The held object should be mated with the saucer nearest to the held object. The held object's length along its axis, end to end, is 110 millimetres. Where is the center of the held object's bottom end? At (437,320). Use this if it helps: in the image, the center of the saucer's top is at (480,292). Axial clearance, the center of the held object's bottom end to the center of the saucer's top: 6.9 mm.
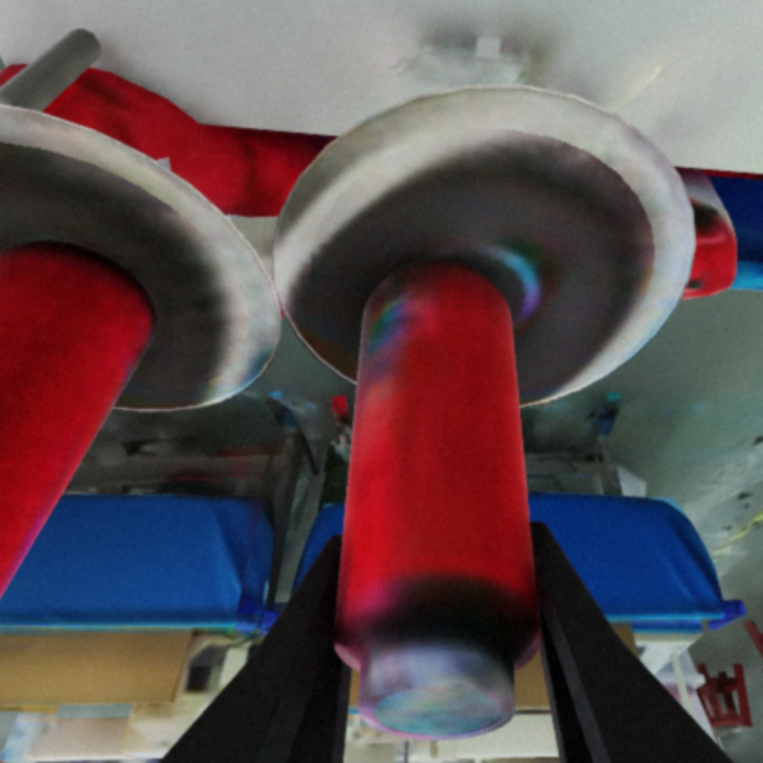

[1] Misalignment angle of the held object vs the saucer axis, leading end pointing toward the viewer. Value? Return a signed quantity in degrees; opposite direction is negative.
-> -10

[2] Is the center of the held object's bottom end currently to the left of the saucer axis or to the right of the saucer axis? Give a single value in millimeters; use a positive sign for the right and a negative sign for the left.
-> -14.5

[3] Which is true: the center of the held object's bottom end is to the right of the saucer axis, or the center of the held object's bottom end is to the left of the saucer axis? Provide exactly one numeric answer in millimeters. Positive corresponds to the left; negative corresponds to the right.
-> 14.5

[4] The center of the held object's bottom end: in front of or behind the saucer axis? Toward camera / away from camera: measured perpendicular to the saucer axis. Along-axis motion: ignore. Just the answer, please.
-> behind

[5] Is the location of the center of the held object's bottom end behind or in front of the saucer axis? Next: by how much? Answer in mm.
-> 5.1 mm behind

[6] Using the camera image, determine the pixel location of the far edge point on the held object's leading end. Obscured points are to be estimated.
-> (441,373)

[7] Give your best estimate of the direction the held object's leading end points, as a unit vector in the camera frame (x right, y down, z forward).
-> [0.00, -0.60, 0.80]

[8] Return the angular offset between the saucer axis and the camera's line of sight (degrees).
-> 42

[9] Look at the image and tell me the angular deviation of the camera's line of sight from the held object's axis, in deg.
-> 35

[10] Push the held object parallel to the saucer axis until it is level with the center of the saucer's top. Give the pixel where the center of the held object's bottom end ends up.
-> (436,305)

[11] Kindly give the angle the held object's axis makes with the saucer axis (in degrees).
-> 10
